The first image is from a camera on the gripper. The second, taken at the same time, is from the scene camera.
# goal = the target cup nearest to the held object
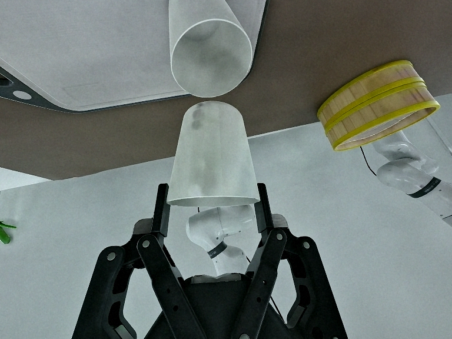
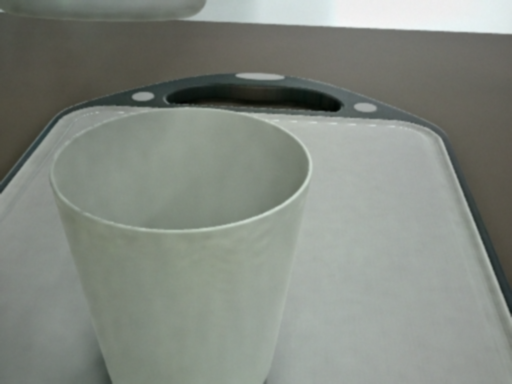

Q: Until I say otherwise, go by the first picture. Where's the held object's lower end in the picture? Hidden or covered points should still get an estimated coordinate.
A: (213, 118)
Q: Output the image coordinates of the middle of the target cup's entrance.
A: (212, 67)
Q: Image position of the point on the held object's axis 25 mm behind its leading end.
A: (213, 141)
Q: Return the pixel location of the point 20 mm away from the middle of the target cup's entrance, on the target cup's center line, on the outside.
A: (217, 83)
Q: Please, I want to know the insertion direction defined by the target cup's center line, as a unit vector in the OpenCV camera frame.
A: [-0.25, -0.93, 0.27]
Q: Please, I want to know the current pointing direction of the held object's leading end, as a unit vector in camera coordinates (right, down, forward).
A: [-0.03, -0.95, 0.30]
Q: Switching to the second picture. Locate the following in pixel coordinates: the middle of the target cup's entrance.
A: (183, 160)
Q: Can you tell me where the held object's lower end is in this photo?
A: (102, 15)
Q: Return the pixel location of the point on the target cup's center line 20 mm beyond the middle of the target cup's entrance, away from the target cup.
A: (179, 97)
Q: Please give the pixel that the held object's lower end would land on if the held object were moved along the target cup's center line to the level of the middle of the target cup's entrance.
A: (116, 143)
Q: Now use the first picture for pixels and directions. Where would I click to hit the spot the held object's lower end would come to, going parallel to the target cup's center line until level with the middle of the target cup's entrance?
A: (204, 87)
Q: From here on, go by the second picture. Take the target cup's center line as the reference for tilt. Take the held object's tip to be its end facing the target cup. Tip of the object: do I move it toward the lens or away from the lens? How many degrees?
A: Away from the lens, 12°
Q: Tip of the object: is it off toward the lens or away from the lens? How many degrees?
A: Toward the lens, 12°
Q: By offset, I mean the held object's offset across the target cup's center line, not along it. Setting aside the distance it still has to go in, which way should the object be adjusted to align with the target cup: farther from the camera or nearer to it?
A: Nearer
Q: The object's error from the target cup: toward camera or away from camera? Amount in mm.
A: Away from camera, 14.4 mm.
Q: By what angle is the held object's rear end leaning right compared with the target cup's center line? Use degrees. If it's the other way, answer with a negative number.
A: +4
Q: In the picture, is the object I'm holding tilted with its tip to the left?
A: Yes
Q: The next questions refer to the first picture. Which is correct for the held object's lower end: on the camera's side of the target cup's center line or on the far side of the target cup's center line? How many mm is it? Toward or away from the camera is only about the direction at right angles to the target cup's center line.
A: 20.3 mm to the far side
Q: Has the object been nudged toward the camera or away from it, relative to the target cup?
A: Away from it
